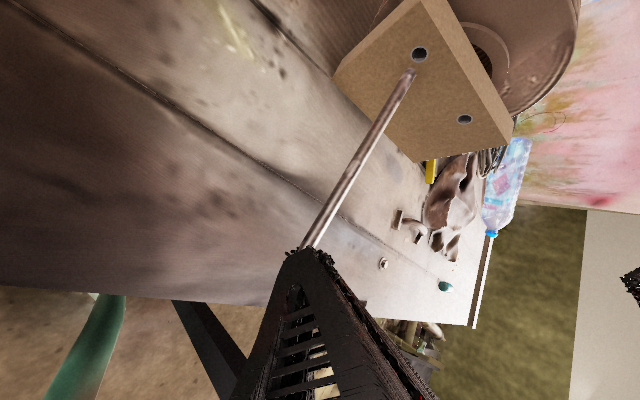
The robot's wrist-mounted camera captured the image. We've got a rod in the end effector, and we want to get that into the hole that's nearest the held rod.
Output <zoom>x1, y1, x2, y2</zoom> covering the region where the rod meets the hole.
<zoom>370, 10, 470, 110</zoom>
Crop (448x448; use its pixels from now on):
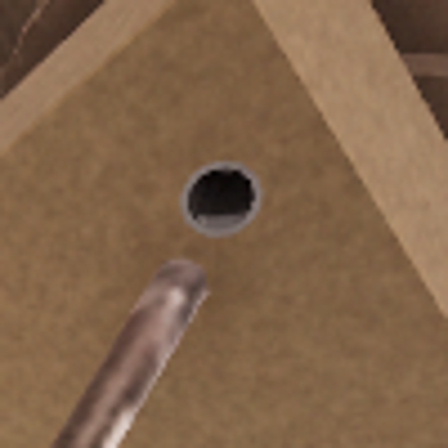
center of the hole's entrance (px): (220, 199)
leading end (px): (180, 283)
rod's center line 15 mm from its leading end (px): (126, 374)
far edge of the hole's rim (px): (208, 229)
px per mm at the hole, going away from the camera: 7.9
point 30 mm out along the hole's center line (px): (151, 368)
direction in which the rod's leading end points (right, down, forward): [0.51, -0.84, 0.20]
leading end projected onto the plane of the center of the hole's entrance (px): (226, 171)
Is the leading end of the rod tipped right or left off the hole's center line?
right
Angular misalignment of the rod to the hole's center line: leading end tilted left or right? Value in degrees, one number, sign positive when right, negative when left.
7
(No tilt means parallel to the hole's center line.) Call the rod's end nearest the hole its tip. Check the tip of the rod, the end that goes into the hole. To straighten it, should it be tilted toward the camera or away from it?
Away from it
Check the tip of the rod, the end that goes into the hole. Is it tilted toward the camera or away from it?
Toward the camera
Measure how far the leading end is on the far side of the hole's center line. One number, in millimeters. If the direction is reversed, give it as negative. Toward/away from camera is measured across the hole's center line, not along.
-3.6
